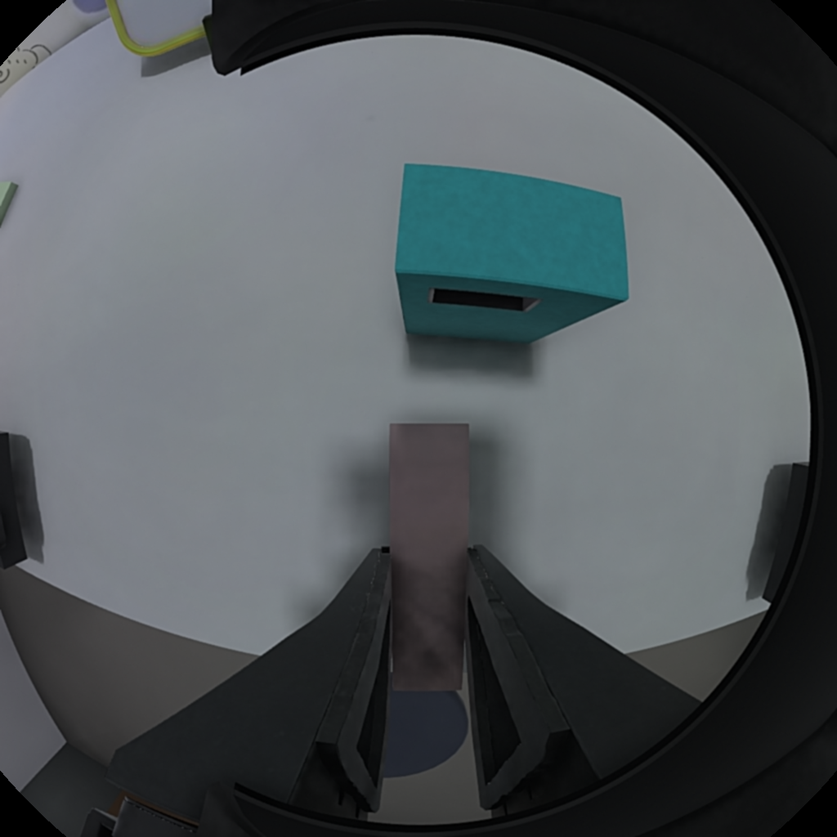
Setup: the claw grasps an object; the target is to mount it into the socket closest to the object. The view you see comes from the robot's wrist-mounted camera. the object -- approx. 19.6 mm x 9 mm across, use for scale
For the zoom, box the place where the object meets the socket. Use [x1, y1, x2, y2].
[230, 260, 710, 740]
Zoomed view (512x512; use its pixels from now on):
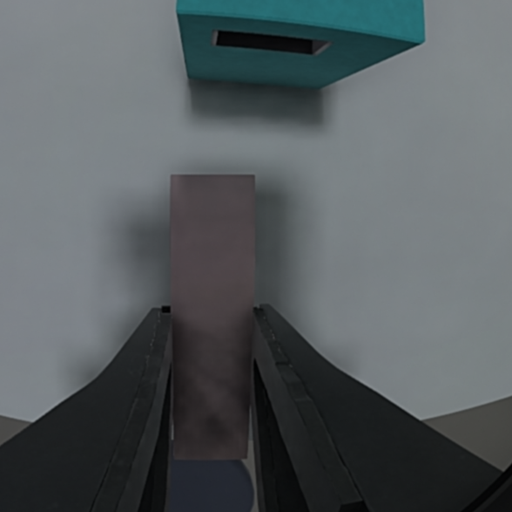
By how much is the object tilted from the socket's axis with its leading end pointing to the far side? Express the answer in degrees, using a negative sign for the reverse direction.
7.0
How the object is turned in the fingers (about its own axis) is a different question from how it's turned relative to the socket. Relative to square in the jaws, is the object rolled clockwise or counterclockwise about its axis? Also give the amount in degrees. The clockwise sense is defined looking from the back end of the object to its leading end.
0.7° counterclockwise
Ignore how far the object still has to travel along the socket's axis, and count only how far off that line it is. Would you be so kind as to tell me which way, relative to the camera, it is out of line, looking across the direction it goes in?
Away from the camera
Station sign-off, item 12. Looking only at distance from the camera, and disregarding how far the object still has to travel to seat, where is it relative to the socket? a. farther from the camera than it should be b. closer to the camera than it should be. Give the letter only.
a
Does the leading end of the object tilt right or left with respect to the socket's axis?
left
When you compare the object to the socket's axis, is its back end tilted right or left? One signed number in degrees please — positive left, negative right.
-4.2
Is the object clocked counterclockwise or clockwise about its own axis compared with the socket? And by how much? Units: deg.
0.9° counterclockwise
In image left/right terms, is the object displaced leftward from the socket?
Yes
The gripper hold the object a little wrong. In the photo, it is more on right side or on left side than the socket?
Left side
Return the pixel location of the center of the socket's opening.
(269, 43)
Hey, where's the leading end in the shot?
(212, 175)
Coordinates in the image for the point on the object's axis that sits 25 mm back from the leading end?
(212, 278)
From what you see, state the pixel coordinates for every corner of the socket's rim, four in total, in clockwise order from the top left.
(218, 30), (328, 42), (312, 54), (215, 45)
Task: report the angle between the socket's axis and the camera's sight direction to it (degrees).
75.0
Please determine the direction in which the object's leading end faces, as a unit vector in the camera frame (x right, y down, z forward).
[0.00, -1.00, 0.07]
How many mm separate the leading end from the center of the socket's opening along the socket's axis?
30.4 mm
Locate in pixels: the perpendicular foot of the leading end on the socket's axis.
(261, 182)
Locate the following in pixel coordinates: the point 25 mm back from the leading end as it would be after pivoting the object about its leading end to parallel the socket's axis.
(205, 274)
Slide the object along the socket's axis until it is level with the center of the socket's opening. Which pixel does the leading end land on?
(220, 51)
